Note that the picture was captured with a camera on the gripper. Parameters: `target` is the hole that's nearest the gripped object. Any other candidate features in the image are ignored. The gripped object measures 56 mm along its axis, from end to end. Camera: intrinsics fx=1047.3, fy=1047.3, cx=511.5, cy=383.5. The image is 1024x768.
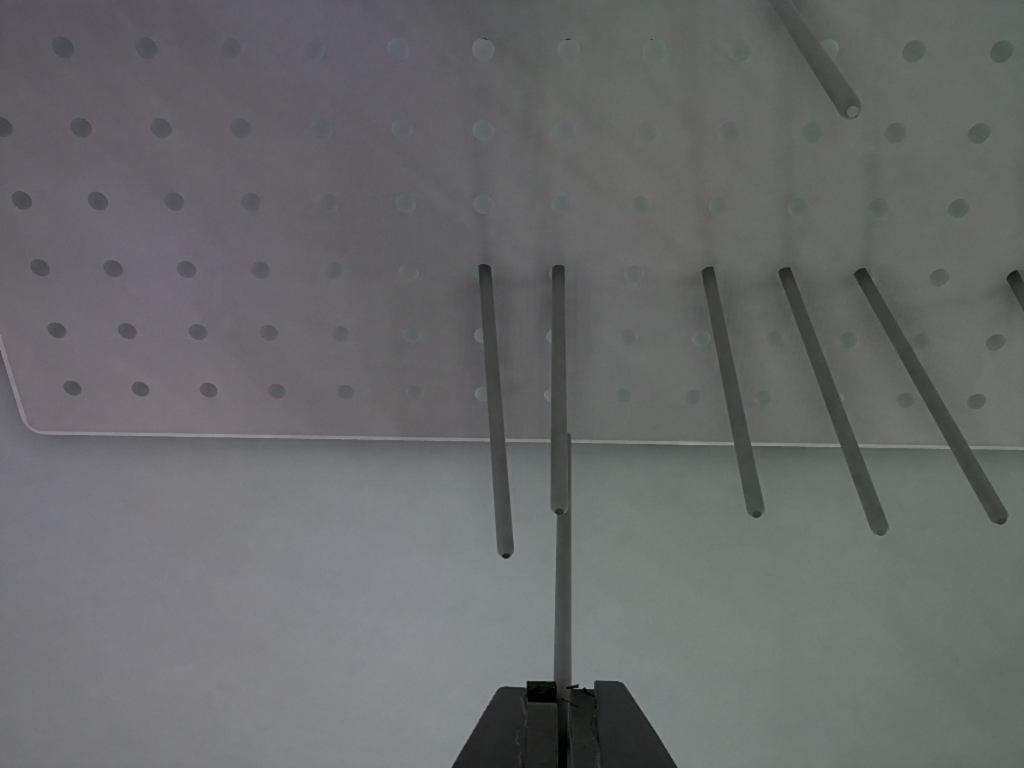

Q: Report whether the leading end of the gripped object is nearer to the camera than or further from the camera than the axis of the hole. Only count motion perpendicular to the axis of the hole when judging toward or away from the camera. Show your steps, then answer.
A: Leading end at [564, 435], hole at [553, 394]
Gap along the axis ≈ 12.6 mm
Pushed straight in, it lands at [564, 381]
Its miss has a component of 13.7 px nearer to the camera
Scale that way ≈ 5.83 px/mm
Offset = 13.7 / 5.83 = 2.3 mm
Answer: Nearer

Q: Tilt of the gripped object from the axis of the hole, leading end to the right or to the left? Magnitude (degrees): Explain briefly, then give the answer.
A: Leading end at [564, 435]
50 mm back along its center line: [562, 723]
If it were straight, that would be at [569, 764]
The difference has a component of 7.0 px to the left
At about 11.11 px/mm, that's 7.0 / 11.11 = 0.6 mm
Its rear end leans asin(0.6 / 50) = 1° that way, so its leading end points to the right
Answer: 1° right

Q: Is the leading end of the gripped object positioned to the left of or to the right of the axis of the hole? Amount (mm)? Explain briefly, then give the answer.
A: Leading end at [564, 435], hole at [553, 394]
Gap along the axis ≈ 12.6 mm
Pushed straight in, it lands at [564, 381]
Its miss has a component of 10.8 px to the right
Scale that way ≈ 7.08 px/mm
Offset = 10.8 / 7.08 = 1.5 mm
Answer: 1.5 mm right

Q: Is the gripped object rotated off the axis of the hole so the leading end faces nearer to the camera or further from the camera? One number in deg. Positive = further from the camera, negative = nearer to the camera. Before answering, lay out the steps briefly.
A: Leading end at [564, 435]
50 mm back along its center line: [562, 723]
If it were straight, that would be at [569, 764]
The difference has a component of 38.8 px nearer to the camera
At about 7.03 px/mm, that's 38.8 / 7.03 = 5.5 mm
Its rear end leans asin(5.5 / 50) = 6° that way, so its leading end points further from the camera
Answer: 6

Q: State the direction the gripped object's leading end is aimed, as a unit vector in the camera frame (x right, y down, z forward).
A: [0.05, -0.47, 0.88]

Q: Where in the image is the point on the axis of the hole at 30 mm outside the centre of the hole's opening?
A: [553, 539]
